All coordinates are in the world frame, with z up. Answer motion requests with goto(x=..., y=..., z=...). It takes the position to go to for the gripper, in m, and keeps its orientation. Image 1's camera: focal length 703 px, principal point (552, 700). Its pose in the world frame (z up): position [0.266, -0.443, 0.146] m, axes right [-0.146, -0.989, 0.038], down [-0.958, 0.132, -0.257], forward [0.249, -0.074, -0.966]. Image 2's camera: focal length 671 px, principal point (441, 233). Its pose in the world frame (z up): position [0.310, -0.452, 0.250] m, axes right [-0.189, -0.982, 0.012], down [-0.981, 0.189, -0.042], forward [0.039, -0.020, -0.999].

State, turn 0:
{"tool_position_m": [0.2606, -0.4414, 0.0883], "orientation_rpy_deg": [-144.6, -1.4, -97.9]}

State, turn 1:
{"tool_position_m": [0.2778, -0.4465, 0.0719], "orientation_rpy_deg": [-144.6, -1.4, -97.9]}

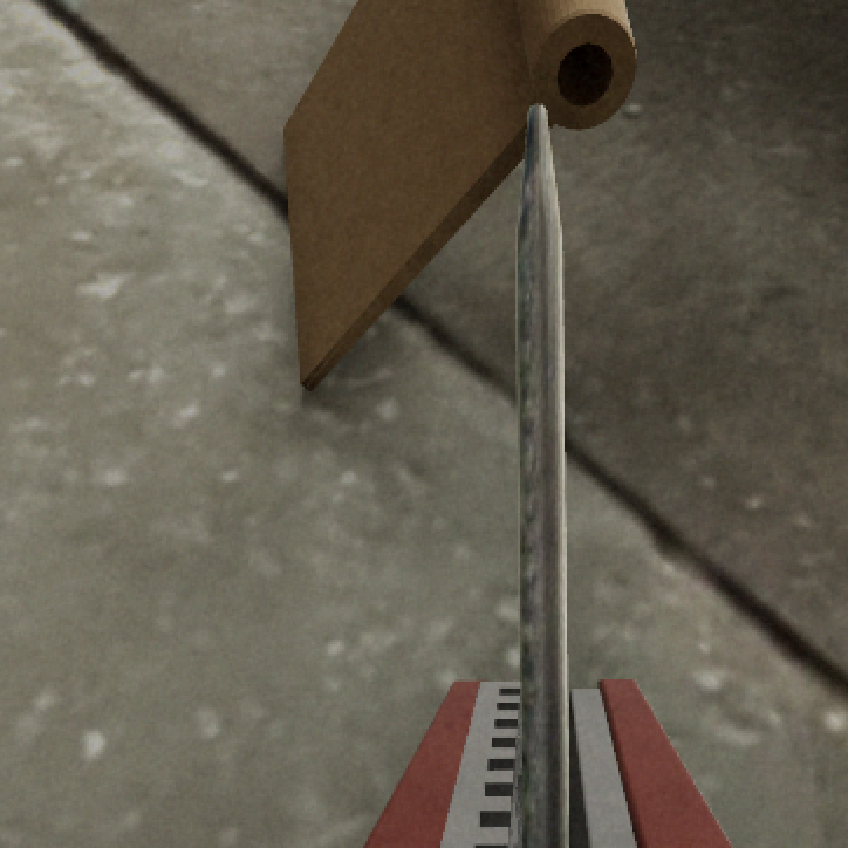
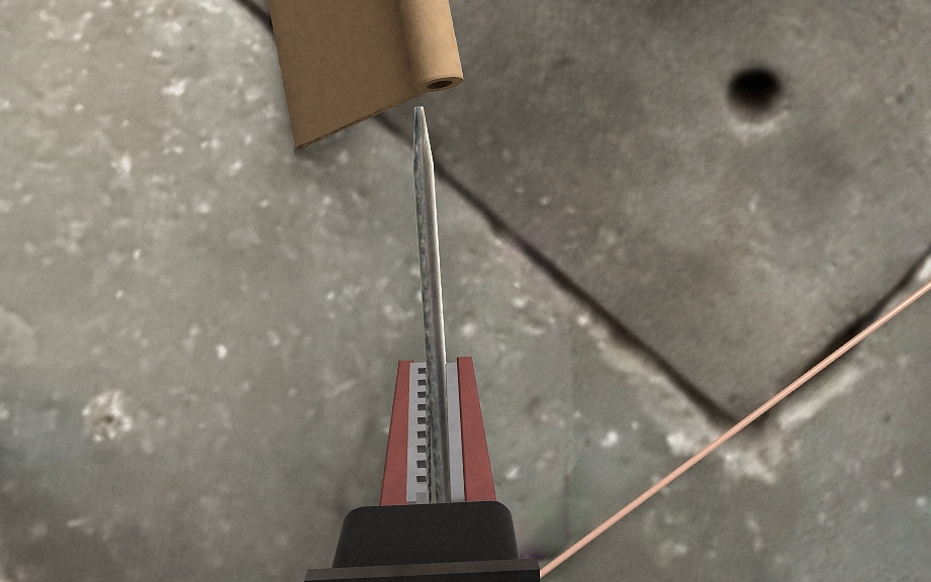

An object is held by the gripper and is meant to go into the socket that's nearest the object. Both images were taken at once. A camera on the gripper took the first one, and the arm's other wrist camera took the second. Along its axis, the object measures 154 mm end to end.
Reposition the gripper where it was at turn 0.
goto(x=0.2606, y=-0.4414, z=0.0883)
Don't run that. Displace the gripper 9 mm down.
goto(x=0.2778, y=-0.4465, z=0.0629)
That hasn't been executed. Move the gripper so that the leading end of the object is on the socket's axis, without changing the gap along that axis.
goto(x=0.2778, y=-0.4525, z=0.0722)
